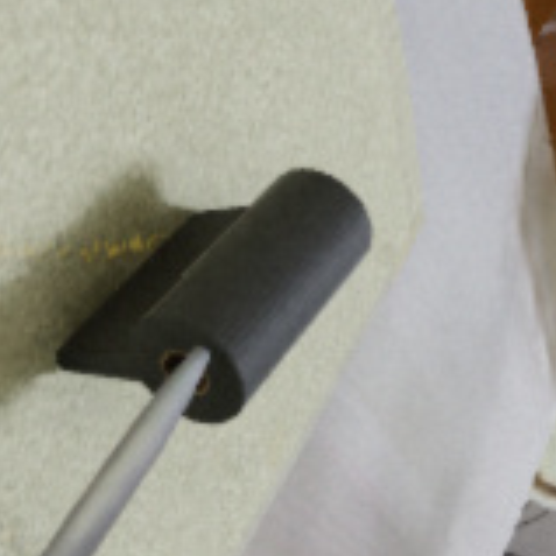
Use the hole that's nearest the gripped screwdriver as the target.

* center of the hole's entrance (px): (184, 372)
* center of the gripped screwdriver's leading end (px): (203, 351)
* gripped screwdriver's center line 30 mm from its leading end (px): (102, 499)
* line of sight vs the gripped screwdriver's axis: 55°
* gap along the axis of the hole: 2.4 mm
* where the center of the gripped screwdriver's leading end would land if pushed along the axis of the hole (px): (211, 342)
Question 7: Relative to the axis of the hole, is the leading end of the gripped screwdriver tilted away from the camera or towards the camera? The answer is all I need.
towards
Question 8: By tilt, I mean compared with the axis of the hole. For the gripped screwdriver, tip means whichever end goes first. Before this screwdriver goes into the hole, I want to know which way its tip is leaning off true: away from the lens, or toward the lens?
Toward the lens
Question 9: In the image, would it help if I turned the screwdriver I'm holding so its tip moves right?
Yes
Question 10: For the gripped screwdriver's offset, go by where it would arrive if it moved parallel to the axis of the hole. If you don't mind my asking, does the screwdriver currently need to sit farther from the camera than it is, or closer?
farther
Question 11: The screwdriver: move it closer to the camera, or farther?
Farther
